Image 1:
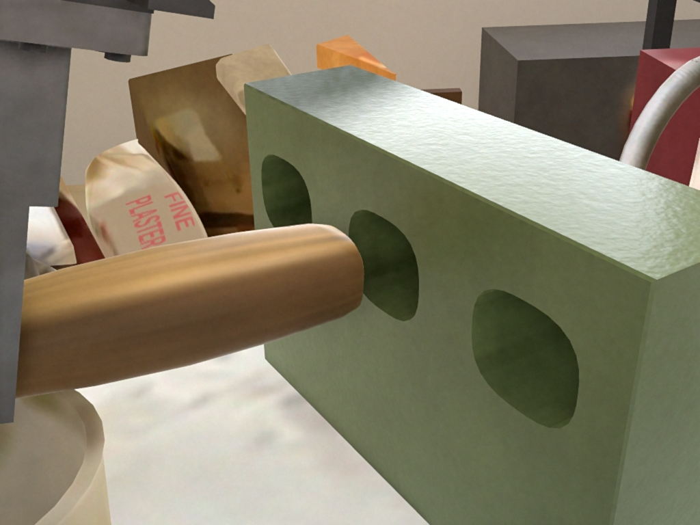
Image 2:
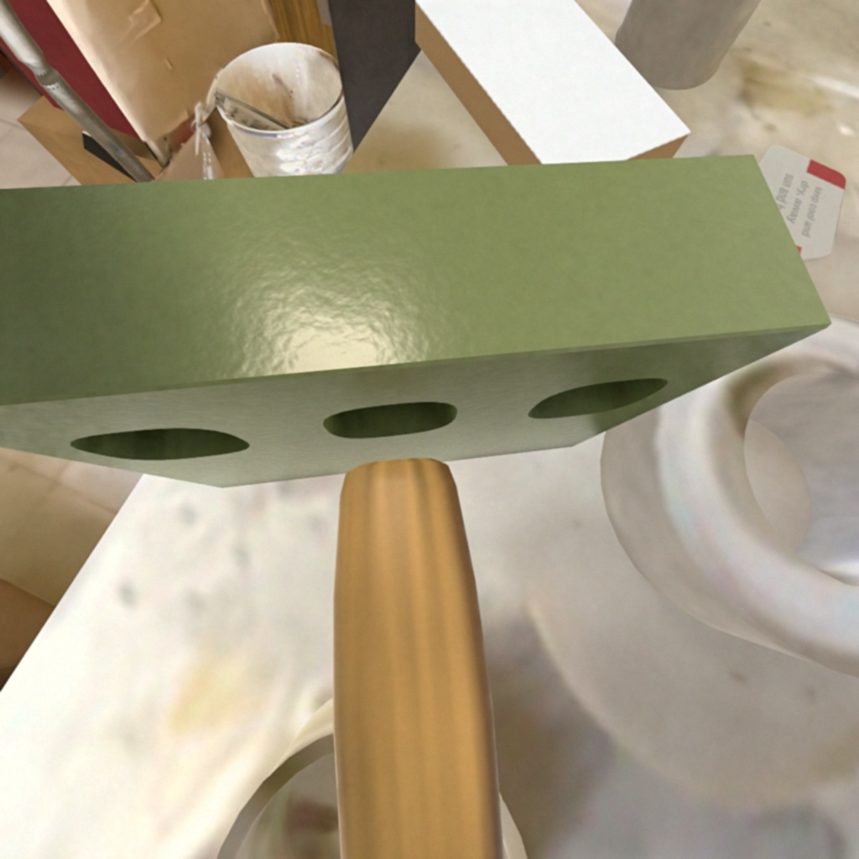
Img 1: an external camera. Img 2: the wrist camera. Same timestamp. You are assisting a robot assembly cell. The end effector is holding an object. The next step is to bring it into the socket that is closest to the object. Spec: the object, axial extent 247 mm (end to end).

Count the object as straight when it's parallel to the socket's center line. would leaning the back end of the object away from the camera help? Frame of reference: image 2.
yes

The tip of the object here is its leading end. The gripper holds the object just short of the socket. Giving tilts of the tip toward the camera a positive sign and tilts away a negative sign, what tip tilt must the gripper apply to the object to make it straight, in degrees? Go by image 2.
+3°

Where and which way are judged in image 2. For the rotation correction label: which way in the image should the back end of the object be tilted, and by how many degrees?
Right, 2°

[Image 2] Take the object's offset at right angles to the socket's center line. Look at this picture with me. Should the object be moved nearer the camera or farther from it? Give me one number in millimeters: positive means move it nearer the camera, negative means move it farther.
-3 mm
